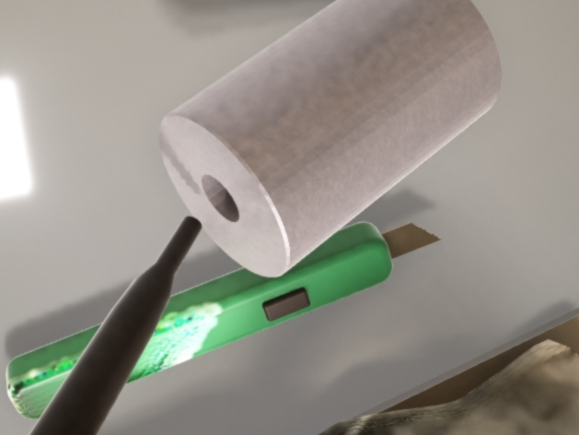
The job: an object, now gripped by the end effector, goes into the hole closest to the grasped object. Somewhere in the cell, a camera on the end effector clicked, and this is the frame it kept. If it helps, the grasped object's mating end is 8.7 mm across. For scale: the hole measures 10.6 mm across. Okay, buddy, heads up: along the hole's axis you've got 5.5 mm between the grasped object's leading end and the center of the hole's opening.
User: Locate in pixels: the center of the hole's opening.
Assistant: [220, 198]
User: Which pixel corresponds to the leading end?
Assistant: [192, 223]
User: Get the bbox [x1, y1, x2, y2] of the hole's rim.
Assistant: [201, 174, 239, 222]
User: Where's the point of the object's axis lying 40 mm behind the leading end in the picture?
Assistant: [93, 385]
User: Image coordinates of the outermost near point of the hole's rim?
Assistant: [228, 192]
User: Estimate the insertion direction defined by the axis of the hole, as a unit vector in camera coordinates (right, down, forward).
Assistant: [0.74, -0.56, 0.37]
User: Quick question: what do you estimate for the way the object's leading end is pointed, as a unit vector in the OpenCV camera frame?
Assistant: [0.37, -0.65, 0.66]
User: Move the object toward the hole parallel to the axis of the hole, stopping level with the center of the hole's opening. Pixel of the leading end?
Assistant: [214, 207]
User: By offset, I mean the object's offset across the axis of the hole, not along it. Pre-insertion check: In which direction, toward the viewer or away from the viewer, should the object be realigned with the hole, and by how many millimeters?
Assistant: Toward the viewer, 5.3 mm
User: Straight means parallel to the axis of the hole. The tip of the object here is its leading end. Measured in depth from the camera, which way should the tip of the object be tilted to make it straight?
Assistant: Toward the camera
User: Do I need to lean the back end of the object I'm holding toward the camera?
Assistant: No.
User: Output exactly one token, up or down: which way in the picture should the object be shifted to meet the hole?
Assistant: up
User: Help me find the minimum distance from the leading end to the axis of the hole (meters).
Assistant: 0.0053 m
